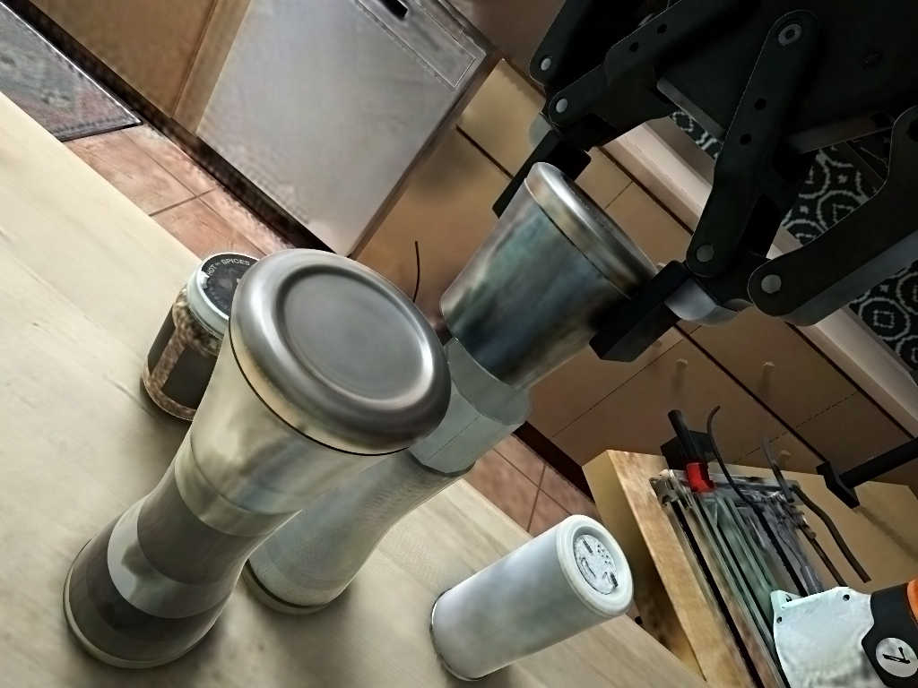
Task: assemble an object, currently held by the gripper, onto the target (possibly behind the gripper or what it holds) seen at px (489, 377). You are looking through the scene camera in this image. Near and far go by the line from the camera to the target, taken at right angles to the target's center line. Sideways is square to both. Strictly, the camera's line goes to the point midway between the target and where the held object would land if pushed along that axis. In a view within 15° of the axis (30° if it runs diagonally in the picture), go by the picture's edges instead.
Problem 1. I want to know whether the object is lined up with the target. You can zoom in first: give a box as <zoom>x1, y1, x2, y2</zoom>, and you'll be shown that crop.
<zoom>360, 170, 660, 470</zoom>
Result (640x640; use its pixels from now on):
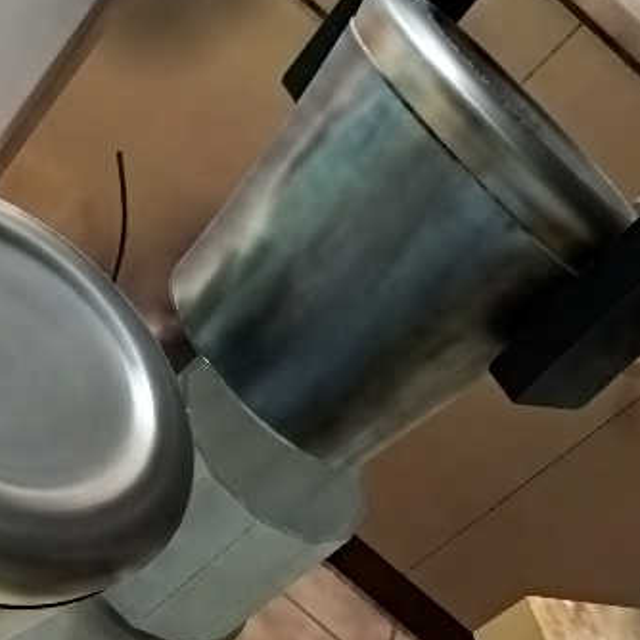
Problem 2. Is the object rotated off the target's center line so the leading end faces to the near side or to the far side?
Near side
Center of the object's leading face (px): (270, 363)
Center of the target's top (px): (276, 441)
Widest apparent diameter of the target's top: 238 px
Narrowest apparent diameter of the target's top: 130 px
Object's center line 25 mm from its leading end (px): (370, 268)
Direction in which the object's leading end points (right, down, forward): [-0.66, 0.64, 0.38]
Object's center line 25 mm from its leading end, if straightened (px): (363, 274)
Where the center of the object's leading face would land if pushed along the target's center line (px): (243, 389)
